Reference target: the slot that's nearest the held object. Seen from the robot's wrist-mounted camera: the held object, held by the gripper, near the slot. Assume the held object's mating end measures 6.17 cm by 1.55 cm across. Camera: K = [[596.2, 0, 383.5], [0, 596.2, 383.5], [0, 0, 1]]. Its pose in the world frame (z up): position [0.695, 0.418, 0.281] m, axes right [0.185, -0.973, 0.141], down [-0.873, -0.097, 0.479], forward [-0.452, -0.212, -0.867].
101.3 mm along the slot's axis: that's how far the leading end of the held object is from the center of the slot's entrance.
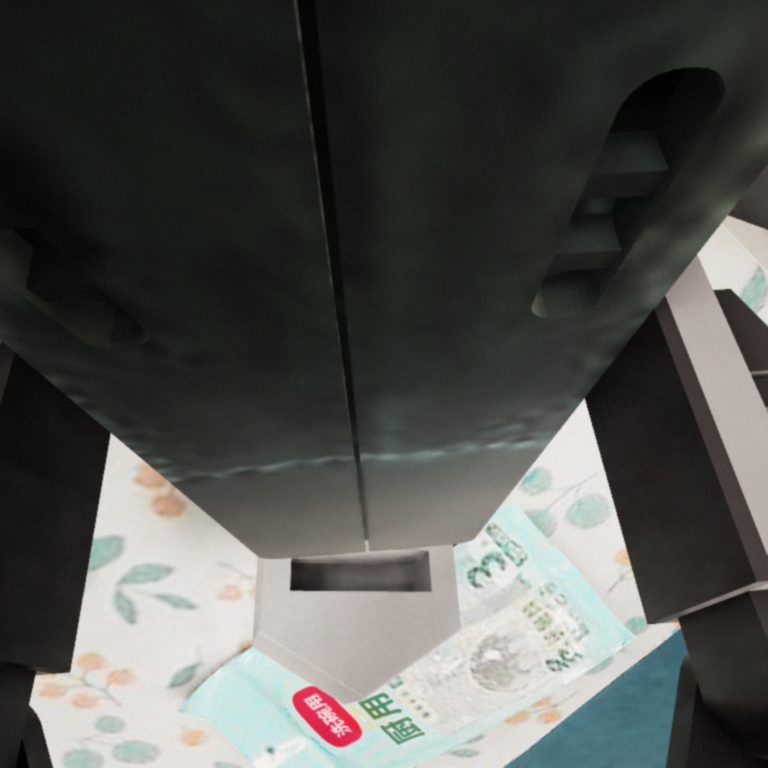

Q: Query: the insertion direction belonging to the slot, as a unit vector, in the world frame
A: [-0.85, 0.00, -0.52]
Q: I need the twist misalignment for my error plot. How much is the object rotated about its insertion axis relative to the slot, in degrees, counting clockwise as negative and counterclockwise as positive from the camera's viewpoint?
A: 3°
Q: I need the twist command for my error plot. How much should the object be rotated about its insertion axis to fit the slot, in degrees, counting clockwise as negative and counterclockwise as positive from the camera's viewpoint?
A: -3°
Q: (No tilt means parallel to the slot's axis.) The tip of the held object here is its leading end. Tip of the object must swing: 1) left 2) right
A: 1
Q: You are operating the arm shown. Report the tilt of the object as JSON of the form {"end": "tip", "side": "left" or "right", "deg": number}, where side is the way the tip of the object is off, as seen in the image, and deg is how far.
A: {"end": "tip", "side": "right", "deg": 13}
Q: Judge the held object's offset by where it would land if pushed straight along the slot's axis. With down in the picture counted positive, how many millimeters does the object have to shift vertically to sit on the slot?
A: -11.5 mm
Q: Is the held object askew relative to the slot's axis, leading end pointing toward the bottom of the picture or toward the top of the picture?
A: up
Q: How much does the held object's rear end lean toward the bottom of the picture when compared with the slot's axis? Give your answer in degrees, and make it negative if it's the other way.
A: +6
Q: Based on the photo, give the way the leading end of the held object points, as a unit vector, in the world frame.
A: [-0.78, -0.23, -0.59]
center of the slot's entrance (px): x=362, y=569
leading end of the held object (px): x=365, y=525
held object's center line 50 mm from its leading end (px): x=360, y=479
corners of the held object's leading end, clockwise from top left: x=271, y=507, x=455, y=492, x=462, y=543, x=271, y=559
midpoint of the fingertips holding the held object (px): x=344, y=318
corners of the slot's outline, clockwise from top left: x=291, y=547, x=428, y=550, x=431, y=591, x=289, y=590
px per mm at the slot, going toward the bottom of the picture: 2.2
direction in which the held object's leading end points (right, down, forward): [-0.01, 0.42, 0.91]
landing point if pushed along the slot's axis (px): x=318, y=593
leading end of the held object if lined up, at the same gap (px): x=426, y=494
